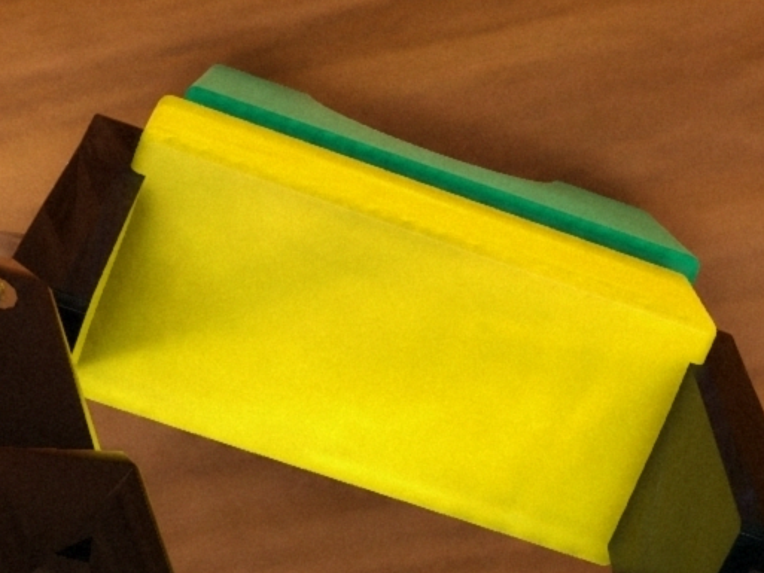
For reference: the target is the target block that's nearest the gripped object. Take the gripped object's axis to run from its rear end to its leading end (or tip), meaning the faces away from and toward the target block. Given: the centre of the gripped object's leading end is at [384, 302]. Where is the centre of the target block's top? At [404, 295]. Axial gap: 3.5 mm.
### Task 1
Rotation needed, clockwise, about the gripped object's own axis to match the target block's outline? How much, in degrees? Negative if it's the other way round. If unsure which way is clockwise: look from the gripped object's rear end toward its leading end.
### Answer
-1
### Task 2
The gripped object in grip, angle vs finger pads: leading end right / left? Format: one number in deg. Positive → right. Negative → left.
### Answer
0
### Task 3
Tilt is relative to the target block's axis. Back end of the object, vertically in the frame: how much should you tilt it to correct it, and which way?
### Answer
8°, up
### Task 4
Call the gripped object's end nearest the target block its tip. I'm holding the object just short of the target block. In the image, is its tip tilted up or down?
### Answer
Up
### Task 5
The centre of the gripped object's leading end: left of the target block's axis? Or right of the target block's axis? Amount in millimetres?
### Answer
left, 2 mm
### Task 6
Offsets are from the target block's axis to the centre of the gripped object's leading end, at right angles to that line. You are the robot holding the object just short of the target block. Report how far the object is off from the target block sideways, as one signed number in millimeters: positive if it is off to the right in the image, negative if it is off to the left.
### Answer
-2 mm
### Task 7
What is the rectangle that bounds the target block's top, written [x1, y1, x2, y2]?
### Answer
[101, 81, 707, 504]
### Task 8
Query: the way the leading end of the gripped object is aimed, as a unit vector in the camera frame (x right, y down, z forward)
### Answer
[-0.03, -0.22, 0.98]
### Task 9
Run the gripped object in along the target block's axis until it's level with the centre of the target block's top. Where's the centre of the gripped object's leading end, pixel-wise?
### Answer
[383, 294]
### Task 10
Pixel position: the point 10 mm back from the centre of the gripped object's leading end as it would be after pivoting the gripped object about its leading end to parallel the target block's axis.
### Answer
[386, 326]
